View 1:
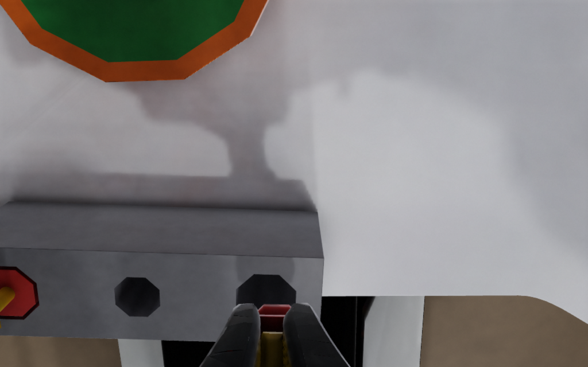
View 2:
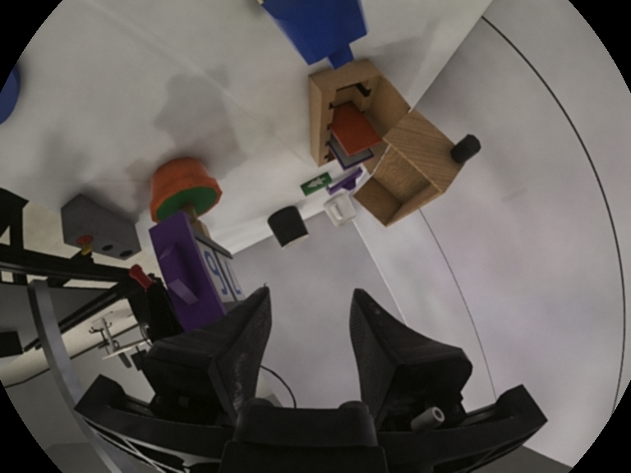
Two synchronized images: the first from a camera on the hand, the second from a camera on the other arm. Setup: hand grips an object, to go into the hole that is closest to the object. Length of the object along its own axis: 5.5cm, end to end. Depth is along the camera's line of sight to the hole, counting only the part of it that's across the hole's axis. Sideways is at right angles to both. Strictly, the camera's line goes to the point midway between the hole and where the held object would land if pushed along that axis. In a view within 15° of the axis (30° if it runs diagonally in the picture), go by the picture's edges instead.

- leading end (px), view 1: (275, 335)
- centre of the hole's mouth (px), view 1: (265, 301)
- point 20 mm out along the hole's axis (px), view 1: (263, 334)
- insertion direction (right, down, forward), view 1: [-0.01, -0.32, 0.95]
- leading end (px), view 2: (133, 269)
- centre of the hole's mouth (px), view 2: (126, 253)
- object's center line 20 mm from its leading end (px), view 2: (142, 278)
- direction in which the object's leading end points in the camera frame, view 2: [-0.81, -0.58, -0.01]
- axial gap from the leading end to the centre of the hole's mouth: 24.1 mm
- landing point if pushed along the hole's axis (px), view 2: (129, 253)
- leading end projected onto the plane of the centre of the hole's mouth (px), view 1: (277, 295)
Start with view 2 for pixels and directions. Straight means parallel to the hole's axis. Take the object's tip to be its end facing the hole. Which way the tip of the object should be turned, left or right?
It should be turned to the right.
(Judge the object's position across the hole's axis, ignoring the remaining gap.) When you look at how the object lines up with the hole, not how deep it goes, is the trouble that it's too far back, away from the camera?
Yes
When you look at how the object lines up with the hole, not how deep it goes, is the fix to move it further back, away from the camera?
No
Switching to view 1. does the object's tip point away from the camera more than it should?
yes
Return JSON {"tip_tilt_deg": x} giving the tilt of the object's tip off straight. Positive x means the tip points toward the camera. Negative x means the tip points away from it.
{"tip_tilt_deg": -27.6}
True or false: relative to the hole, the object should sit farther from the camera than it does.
True
